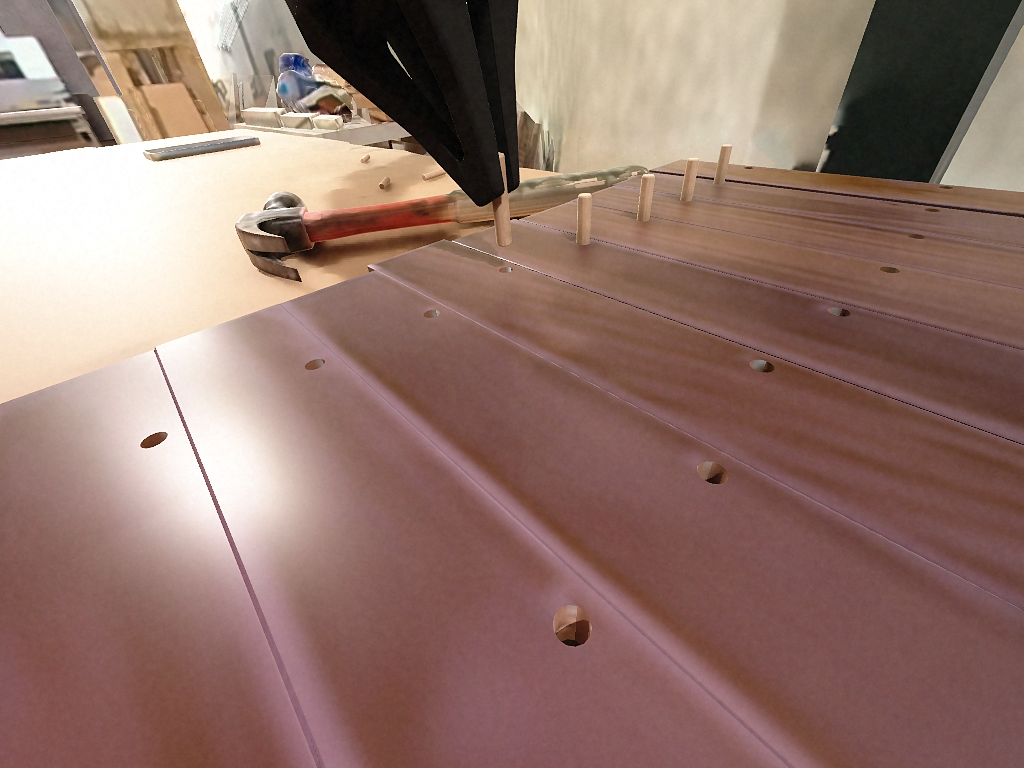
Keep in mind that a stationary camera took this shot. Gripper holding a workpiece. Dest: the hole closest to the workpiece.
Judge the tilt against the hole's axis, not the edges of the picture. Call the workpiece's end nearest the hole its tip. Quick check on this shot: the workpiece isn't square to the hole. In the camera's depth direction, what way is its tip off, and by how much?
Away from the camera, 6°
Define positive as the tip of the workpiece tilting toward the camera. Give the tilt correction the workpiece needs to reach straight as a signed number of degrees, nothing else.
6
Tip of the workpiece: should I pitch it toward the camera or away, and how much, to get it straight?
Toward, 6°
